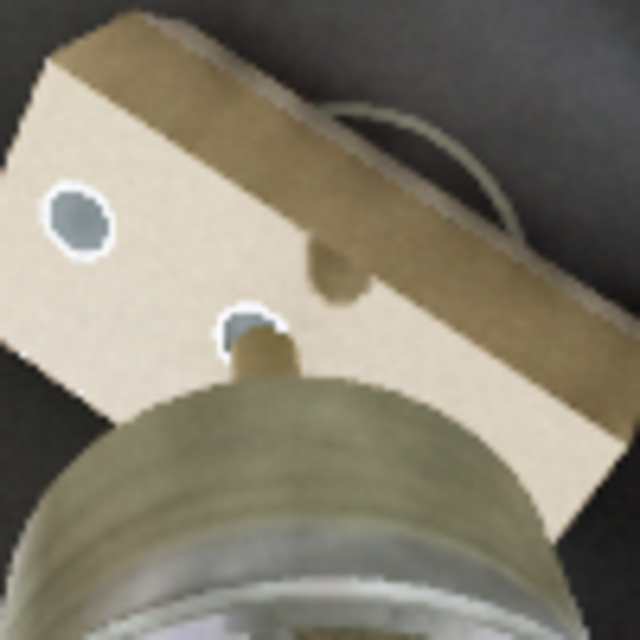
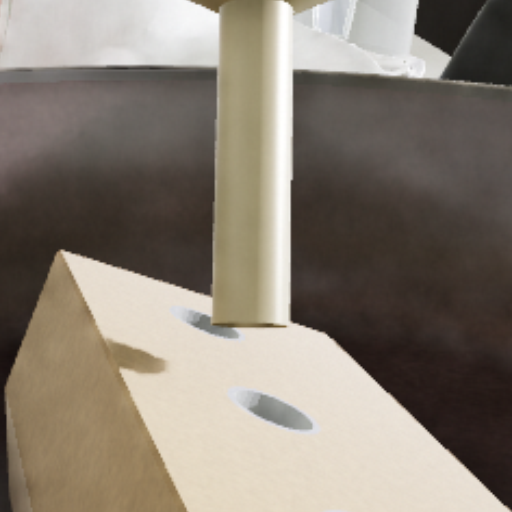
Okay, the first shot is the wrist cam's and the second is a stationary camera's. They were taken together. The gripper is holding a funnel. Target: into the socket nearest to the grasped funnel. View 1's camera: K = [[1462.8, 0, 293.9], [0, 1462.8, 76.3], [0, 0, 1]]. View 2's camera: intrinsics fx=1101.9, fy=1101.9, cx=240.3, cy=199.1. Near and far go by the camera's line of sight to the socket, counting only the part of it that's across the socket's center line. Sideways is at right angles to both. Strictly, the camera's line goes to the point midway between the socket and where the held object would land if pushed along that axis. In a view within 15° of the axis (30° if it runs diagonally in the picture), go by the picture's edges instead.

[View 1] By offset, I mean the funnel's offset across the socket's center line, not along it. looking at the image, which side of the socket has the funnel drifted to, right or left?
right
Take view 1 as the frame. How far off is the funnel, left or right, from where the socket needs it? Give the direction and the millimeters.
2.4 mm right
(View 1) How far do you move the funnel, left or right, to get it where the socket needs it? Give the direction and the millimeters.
2.4 mm left
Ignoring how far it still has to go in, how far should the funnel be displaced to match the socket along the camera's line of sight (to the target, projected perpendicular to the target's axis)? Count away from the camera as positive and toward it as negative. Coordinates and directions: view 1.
+6.5 mm
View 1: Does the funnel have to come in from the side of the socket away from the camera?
No
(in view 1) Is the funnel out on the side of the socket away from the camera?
No
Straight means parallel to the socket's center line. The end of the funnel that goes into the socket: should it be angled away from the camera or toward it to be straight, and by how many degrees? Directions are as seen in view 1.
Toward the camera, 18°
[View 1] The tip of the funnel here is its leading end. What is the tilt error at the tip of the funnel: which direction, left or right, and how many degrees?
Left, 20°
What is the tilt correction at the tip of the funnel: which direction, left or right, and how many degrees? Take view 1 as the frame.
Right, 20°
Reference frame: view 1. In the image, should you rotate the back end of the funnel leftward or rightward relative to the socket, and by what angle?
Leftward, 20°
